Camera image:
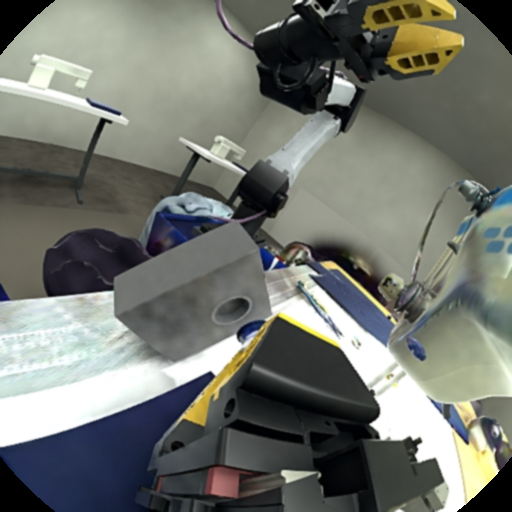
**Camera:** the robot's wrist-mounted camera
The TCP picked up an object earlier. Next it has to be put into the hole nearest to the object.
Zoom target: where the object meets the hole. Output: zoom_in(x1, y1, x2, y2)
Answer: zoom_in(210, 280, 310, 380)
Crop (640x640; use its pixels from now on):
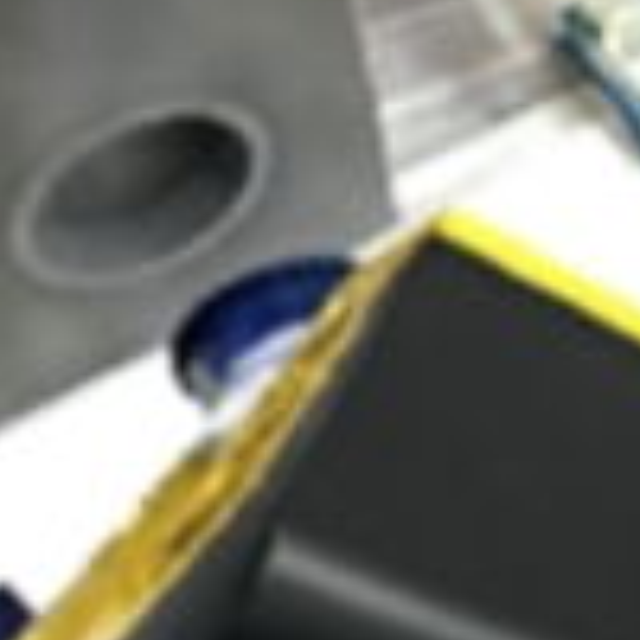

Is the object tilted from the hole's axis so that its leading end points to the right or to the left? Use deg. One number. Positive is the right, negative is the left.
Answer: +7

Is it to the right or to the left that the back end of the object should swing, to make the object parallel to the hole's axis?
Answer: right

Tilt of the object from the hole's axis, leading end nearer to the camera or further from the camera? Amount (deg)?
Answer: 7° further

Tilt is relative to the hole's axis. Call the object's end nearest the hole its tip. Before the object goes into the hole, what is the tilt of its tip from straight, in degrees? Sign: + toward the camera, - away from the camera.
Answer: -7°

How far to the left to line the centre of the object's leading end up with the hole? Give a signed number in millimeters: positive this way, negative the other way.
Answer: +6

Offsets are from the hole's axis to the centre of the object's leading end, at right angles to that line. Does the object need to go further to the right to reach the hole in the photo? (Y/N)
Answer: N

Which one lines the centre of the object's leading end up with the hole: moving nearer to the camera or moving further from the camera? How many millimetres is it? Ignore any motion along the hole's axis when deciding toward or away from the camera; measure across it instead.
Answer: 1 mm nearer

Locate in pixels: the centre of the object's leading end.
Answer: (284, 332)

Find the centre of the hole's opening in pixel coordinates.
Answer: (143, 199)

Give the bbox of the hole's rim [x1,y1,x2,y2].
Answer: [30, 116, 252, 274]

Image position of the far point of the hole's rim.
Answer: (174, 253)

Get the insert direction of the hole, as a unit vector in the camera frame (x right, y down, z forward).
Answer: [-0.44, -0.60, 0.67]

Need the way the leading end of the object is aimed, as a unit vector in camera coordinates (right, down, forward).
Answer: [-0.31, -0.56, 0.77]

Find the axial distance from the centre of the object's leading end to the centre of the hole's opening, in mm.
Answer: 19

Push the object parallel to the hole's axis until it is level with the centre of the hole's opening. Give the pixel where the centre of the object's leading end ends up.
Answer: (198, 179)
